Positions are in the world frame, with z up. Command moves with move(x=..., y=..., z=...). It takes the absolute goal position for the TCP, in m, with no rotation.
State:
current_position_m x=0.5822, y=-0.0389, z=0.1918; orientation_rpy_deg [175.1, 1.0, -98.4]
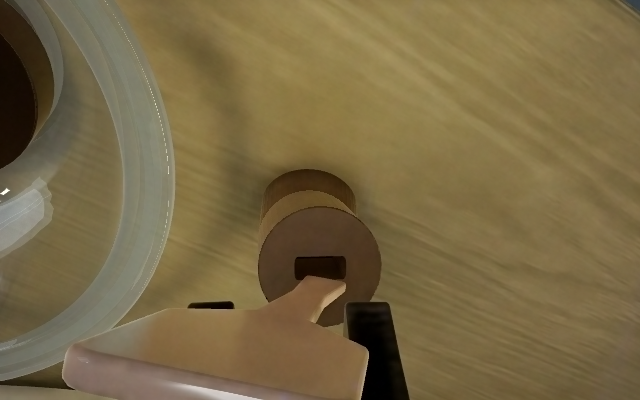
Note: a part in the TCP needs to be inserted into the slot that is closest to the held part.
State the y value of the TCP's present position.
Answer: -0.0389 m

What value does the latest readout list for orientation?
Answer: [175.1, 1.0, -98.4]
